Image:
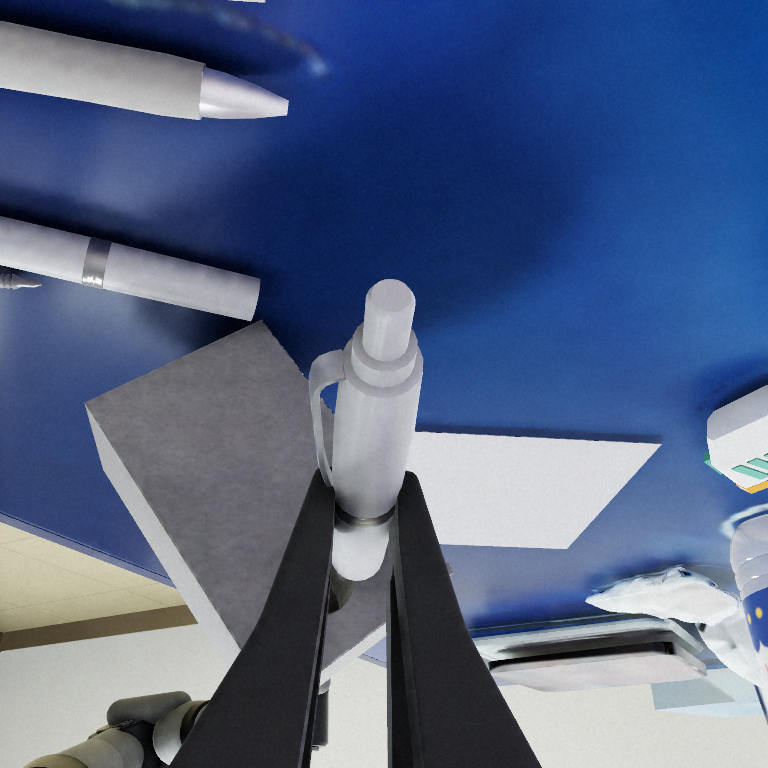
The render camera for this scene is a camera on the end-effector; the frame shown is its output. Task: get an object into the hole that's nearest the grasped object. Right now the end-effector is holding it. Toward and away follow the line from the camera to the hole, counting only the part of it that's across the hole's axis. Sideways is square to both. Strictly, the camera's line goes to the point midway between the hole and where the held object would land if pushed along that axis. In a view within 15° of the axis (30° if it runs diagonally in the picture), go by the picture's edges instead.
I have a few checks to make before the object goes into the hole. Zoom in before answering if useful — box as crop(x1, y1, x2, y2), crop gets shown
crop(290, 450, 490, 650)
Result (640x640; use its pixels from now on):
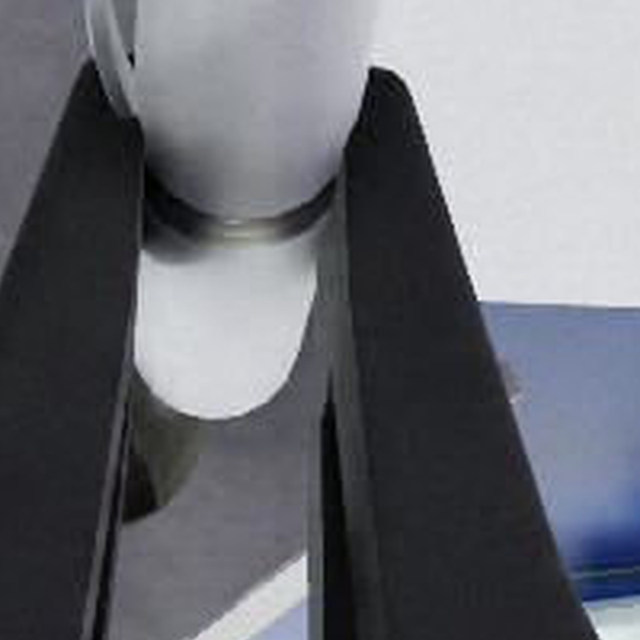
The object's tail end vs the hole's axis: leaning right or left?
left
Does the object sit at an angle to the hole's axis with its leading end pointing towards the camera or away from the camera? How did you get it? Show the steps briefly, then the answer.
If it were straight, the object would be seen about 21° from end-on
It's seen about 16° from end-on
Its tail end leans 21 - 16 = 5° towards the camera, so its leading end points away from the camera
So: away
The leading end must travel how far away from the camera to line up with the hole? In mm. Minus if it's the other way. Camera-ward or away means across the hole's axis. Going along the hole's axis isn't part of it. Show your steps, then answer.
Leading end at [214, 333], hole at [103, 421]
Gap along the axis ≈ 20.8 mm
Pushed straight in, it lands at [167, 422]
Its miss has a component of 27.5 px away from the camera
Scale that way ≈ 13.26 px/mm
Offset = 27.5 / 13.26 = 2.1 mm
So: -2.1
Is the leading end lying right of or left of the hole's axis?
right
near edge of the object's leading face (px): [178, 411]
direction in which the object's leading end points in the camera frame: [-0.06, 0.47, 0.88]
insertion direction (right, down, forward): [-0.20, 0.51, 0.84]
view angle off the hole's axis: 18 degrees
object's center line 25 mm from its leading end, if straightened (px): [286, 197]
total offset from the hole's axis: 4.8 mm
